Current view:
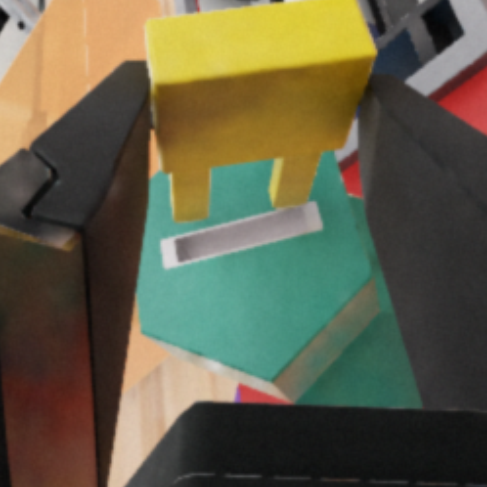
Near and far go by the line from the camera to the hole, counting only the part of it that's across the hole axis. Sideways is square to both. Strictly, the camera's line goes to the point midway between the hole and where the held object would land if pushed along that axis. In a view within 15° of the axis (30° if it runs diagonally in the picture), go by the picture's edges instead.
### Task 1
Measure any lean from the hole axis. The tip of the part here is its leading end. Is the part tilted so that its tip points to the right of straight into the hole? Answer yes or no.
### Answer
no
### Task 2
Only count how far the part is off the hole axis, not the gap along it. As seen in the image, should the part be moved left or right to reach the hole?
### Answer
Left
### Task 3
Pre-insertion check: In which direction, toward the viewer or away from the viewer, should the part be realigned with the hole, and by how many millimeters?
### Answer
Toward the viewer, 2.6 mm
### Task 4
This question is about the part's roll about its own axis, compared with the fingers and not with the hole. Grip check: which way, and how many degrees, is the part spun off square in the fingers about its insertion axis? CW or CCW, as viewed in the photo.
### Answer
CCW 10°
